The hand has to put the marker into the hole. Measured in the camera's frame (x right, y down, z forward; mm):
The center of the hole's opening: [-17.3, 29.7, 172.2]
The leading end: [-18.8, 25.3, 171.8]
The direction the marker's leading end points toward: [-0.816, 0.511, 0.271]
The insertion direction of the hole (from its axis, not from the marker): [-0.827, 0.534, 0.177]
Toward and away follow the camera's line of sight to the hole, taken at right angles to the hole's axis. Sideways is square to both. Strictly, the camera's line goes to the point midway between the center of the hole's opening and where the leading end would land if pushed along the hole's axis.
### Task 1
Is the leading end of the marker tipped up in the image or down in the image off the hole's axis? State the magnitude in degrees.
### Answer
1.2° up

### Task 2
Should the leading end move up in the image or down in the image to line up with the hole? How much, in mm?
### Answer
4.5 mm down

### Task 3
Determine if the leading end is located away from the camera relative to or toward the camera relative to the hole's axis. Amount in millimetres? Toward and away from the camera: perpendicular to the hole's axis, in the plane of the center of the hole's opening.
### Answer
0.5 mm toward

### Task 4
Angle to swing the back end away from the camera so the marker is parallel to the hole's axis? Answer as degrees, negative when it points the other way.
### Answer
+5.5
